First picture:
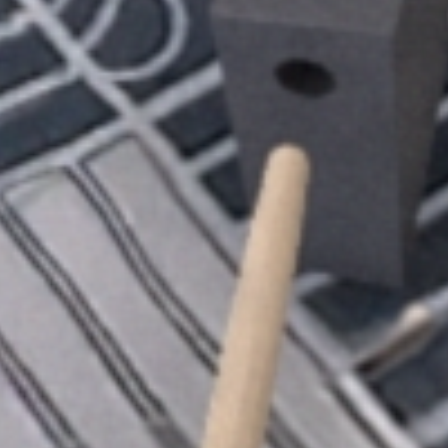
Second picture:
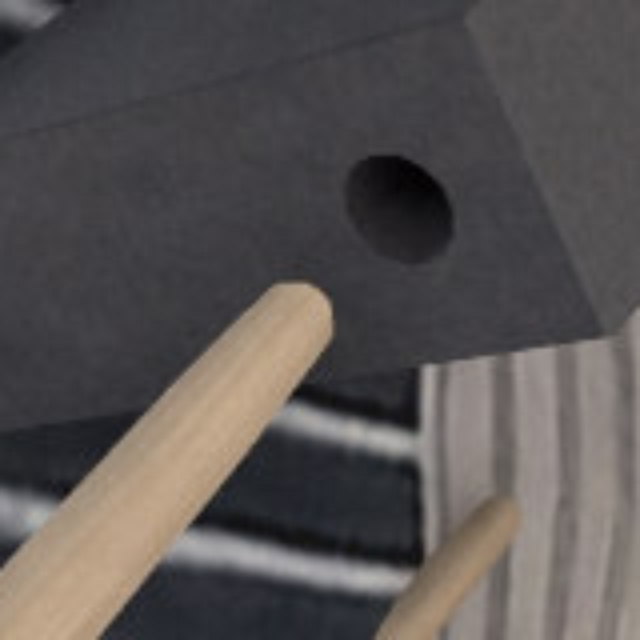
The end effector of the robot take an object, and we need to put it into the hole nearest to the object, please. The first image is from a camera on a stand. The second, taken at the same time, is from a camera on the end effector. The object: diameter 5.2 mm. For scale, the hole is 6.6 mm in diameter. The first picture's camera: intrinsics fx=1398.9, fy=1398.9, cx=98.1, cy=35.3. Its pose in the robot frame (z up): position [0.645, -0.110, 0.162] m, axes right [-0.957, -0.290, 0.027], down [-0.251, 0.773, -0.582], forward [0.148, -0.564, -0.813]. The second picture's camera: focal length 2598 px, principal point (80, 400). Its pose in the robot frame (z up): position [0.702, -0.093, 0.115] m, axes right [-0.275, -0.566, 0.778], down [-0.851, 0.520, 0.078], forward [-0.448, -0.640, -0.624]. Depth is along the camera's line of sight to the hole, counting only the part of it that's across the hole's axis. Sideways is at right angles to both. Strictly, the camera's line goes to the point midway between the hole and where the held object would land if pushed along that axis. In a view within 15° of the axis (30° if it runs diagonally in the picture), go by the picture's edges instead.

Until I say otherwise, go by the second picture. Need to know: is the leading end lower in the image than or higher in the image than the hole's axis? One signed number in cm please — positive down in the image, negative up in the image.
0.03
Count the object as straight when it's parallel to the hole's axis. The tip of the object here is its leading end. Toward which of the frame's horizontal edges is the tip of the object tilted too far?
Toward the top edge
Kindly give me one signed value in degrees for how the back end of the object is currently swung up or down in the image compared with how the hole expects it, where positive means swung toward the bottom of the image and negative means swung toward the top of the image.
+3°
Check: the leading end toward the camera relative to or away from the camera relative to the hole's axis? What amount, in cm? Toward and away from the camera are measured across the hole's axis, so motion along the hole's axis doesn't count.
0.05 cm away
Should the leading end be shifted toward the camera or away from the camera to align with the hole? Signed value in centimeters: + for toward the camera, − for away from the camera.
0.05
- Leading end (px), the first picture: (290, 153)
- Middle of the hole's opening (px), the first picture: (305, 78)
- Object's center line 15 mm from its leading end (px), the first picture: (264, 283)
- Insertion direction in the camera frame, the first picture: [0.29, -0.77, 0.56]
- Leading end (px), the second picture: (307, 305)
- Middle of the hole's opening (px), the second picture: (398, 209)
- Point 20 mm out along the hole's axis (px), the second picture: (193, 409)
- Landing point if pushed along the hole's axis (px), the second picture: (397, 218)
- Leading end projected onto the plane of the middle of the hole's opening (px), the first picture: (309, 80)
